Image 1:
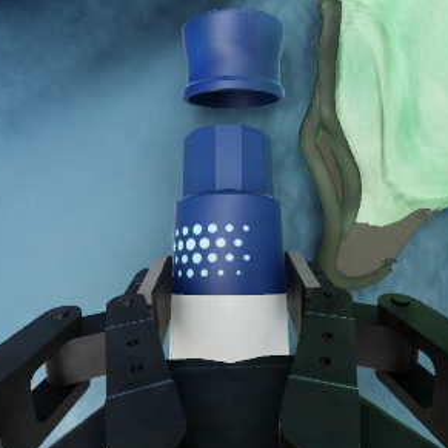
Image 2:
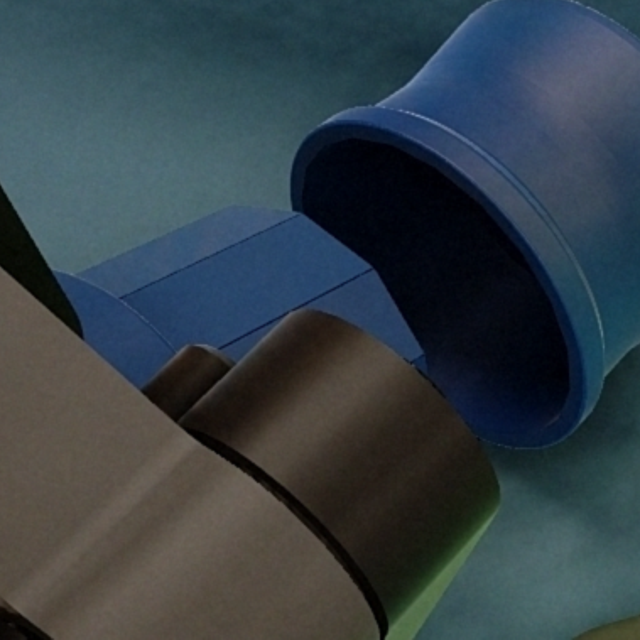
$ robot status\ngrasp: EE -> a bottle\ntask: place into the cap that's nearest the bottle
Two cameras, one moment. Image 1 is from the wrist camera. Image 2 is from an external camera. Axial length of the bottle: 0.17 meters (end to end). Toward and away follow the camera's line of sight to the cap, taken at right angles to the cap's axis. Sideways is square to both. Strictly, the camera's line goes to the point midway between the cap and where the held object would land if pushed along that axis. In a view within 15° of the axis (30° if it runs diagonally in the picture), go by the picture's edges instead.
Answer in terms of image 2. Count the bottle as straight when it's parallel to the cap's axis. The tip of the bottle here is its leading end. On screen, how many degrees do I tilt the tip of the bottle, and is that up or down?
8°, up
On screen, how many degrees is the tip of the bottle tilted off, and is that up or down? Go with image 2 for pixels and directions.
8°, down
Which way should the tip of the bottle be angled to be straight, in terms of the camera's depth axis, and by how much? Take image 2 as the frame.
Toward the camera, 16°
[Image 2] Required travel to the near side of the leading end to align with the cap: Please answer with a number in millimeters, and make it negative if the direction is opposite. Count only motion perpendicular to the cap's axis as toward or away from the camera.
1.3
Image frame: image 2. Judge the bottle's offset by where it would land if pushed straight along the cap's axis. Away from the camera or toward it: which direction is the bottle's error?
Away from the camera.
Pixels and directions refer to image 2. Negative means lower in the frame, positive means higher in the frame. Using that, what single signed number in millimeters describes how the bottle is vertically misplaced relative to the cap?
+2.8 mm
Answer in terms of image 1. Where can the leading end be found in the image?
[227, 142]
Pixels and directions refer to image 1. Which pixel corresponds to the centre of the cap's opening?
[233, 100]
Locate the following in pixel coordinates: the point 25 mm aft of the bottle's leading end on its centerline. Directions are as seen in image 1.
[227, 193]
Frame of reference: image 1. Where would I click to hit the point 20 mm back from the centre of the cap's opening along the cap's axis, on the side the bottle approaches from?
[233, 143]
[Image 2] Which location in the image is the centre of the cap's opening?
[431, 291]
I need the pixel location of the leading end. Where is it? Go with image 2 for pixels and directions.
[295, 374]
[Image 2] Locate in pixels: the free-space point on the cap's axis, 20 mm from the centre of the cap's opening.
[314, 390]
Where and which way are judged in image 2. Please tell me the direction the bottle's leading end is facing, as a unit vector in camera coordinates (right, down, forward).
[0.57, -0.32, 0.76]
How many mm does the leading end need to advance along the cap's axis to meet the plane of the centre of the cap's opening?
20.0 mm
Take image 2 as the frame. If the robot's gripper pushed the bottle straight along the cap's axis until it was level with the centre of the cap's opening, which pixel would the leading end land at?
[412, 277]
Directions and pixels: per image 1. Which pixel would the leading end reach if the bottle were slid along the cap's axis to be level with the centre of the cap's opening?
[227, 100]
